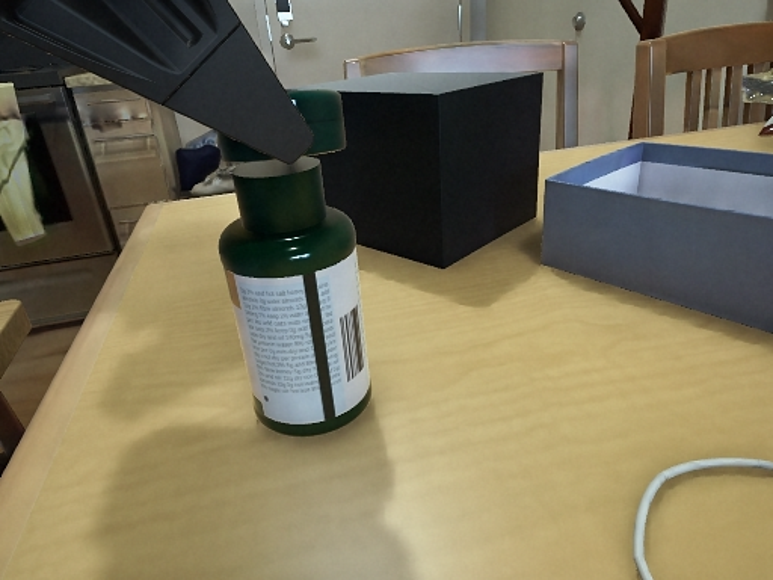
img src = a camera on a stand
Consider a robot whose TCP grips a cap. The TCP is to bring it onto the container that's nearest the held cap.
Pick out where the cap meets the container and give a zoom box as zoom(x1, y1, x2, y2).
zoom(190, 70, 430, 310)
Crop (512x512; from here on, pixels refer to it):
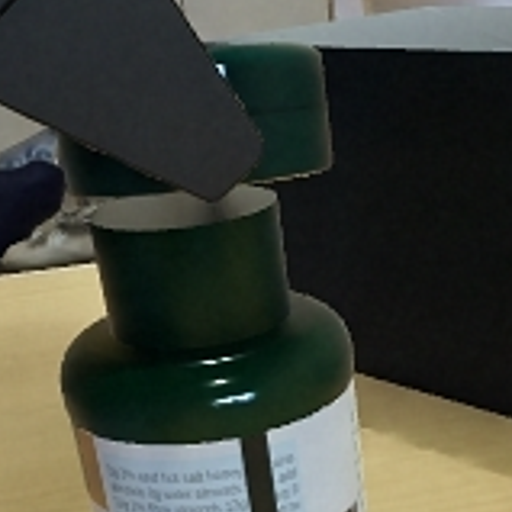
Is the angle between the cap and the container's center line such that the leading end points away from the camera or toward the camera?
toward
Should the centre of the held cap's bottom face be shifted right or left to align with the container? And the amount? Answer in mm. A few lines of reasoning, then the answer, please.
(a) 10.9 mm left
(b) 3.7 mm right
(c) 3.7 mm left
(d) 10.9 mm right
Leading end at (204, 182), container at (183, 205)
Gap along the axis ≈ 6.4 mm
Pushed straight on, it lands at (210, 224)
Its miss has a component of 23.5 px right
Scale that way ≈ 6.35 px/mm
Offset = 23.5 / 6.35 = 3.7 mm
So: c
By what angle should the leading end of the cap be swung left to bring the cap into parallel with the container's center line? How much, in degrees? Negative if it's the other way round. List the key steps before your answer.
Leading end at (204, 182)
10 mm back along its center line: (193, 113)
If it were straight, that would be at (193, 113)
The difference has a component of 0.3 px left
At about 6.84 px/mm, that's 0.3 / 6.84 = 0.0 mm
Its tail end leans asin(0.0 / 10) = 0° that way
So: 0
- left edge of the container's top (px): (87, 217)
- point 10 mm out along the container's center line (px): (173, 143)
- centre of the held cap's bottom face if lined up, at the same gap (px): (177, 166)
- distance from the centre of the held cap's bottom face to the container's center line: 15.8 mm
